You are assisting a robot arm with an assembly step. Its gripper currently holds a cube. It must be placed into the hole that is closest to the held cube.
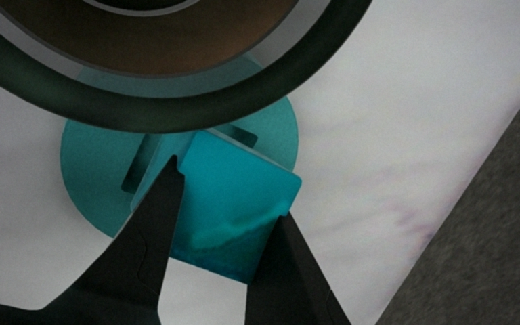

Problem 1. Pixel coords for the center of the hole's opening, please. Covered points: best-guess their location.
(189, 162)

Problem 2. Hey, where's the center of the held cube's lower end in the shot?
(197, 179)

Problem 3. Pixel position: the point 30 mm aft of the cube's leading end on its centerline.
(220, 198)

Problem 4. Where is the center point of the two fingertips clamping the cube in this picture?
(217, 186)

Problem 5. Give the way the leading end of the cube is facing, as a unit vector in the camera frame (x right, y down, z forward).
[-0.37, -0.17, 0.91]

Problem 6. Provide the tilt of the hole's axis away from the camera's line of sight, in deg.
32°

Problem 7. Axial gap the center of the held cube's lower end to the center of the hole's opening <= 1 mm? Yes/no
No

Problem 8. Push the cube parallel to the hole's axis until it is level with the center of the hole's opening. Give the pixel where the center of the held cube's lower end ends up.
(191, 161)

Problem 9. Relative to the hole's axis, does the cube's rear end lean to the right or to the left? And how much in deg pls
Right, 9°

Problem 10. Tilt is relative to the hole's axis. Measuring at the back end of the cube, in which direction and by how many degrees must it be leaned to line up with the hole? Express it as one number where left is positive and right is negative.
+9°

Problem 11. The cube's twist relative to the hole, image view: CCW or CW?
CW

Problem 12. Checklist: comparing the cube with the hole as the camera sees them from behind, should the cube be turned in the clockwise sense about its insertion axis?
No

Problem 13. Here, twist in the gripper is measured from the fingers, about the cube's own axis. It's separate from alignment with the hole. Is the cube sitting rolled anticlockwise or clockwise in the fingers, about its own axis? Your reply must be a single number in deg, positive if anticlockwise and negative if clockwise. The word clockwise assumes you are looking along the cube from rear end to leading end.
-2

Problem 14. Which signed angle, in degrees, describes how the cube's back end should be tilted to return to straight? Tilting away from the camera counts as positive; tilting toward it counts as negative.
+19°

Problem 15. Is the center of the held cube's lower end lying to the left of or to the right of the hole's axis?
Right
